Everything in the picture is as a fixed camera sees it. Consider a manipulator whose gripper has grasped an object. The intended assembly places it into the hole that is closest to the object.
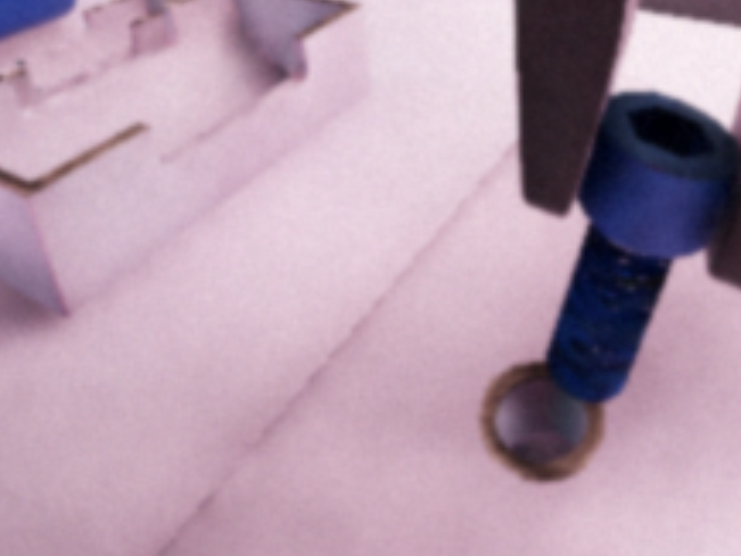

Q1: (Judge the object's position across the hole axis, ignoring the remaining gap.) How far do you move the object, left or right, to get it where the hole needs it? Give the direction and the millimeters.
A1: 4.4 mm left
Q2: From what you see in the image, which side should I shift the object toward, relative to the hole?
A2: The left
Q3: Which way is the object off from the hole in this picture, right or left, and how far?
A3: Right, 4.4 mm
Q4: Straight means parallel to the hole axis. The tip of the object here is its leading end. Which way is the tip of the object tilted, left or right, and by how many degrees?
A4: Left, 15 degrees
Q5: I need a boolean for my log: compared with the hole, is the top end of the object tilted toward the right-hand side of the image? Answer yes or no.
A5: yes
